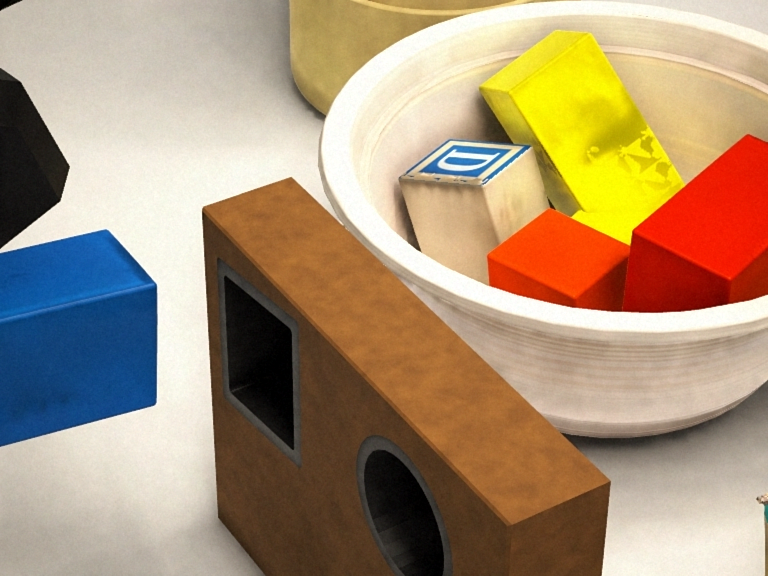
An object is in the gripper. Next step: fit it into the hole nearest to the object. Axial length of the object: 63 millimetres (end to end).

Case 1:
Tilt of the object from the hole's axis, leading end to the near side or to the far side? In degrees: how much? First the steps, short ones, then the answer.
If it were straight, the object would be seen about 71° from end-on
It's seen about 72° from end-on
Its tail end leans 72 - 71 = 1° to the far side, so its leading end points to the near side
=> near side, 1°
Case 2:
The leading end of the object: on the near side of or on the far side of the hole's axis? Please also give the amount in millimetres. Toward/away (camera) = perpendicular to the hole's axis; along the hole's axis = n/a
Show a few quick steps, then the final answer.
Leading end at (135, 315), hole at (259, 362)
Gap along the axis ≈ 25.3 mm
Pushed straight in, it lands at (237, 279)
Its miss has a component of 8.0 px to the near side
Scale that way ≈ 1.65 px/mm
Offset = 8.0 / 1.65 = 4.8 mm
=> near side, 4.8 mm
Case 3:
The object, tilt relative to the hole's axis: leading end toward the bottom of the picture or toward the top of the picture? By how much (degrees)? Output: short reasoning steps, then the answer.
Leading end at (135, 315)
20 mm back along its center line: (47, 337)
If it were straight, that would be at (50, 345)
The difference has a component of 9.1 px toward the top of the picture
At about 4.69 px/mm, that's 9.1 / 4.69 = 1.9 mm
Its tail end leans asin(1.9 / 20) = 5° that way, so its leading end points toward the bottom of the picture
=> down, 5°
